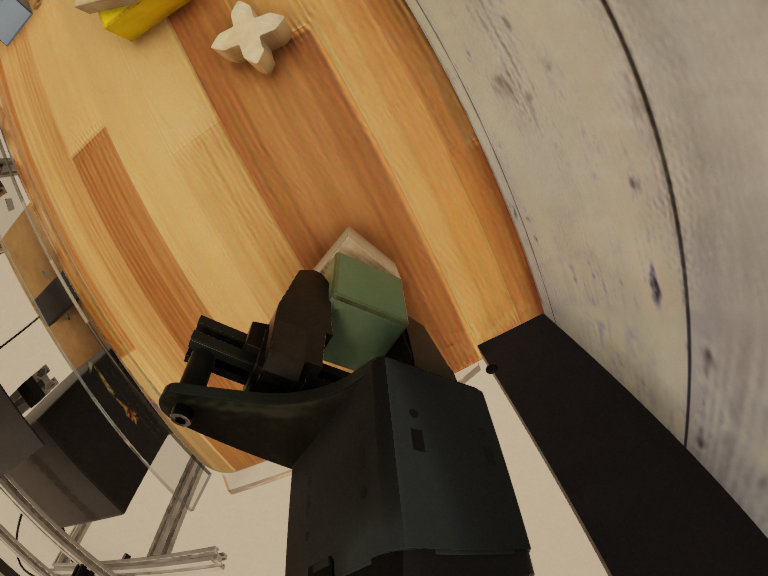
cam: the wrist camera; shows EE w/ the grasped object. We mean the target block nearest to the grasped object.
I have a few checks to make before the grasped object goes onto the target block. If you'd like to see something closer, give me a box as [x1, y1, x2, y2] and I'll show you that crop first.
[260, 200, 450, 390]
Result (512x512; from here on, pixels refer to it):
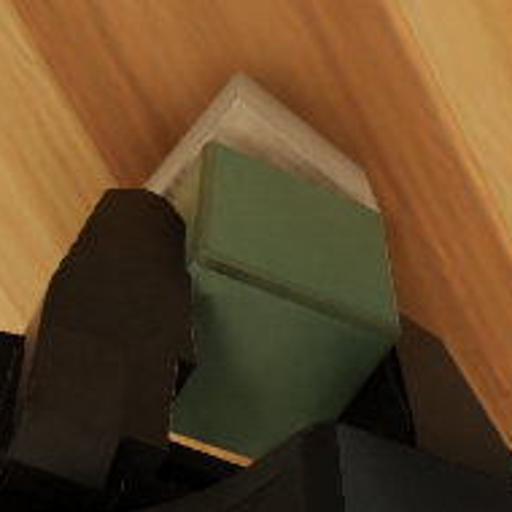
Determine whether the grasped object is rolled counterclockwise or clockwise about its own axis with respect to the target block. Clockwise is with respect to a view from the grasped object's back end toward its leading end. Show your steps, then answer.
Across its leading end, its midline runs from x=164, y=212 to x=335, y=281
Matched to the target block, that would run from x=176, y=197 to x=323, y=295
So it's rolled about 13° counterclockwise
So: counterclockwise
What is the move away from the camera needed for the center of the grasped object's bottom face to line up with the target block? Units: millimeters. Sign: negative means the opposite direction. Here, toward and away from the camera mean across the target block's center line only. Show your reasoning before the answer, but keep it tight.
Leading end at x=252, y=248, target block at x=251, y=228
Gap along the axis ≈ 8.5 mm
Pushed straight on, it lands at x=252, y=230
Its miss has a component of 2.3 px away from the camera
Scale that way ≈ 5.97 px/mm
Offset = 2.3 / 5.97 = 0.4 mm
So: -0.4
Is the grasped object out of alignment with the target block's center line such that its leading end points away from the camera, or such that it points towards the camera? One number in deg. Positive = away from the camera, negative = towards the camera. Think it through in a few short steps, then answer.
Leading end at x=252, y=248
20 mm back along its center line: x=251, y=333
If it were straight, that would be at x=251, y=297
The difference has a component of 38.1 px away from the camera
At about 6.84 px/mm, that's 38.1 / 6.84 = 5.6 mm
Its back end leans asin(5.6 / 20) = 16° that way, so its leading end points towards the camera
So: -16
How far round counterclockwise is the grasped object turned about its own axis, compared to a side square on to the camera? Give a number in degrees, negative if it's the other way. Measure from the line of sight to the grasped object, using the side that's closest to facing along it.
-26
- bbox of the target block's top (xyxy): [120, 97, 384, 349]
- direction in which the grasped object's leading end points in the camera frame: [-0.06, -0.57, 0.82]
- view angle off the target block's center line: 18°
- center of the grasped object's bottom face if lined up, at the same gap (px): x=251, y=245
